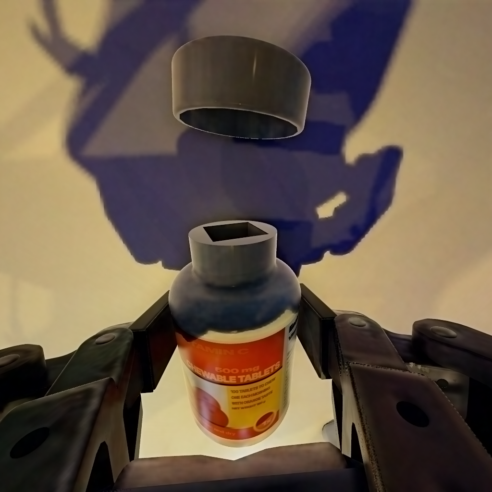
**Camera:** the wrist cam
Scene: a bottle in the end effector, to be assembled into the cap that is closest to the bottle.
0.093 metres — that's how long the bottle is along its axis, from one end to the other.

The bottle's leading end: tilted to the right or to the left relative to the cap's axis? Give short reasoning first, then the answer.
Leading end at [233, 230]
50 mm back along its center line: [237, 327]
If it were straight, that would be at [226, 326]
The difference has a component of 10.9 px to the right
At about 2.01 px/mm, that's 10.9 / 2.01 = 5.4 mm
Its rear end leans asin(5.4 / 50) = 6° that way, so its leading end points to the left
Answer: left
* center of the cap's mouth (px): [239, 127]
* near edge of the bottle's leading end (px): [232, 245]
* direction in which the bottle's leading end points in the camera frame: [-0.02, -0.93, -0.36]
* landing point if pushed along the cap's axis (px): [240, 128]
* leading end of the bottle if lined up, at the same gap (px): [232, 231]
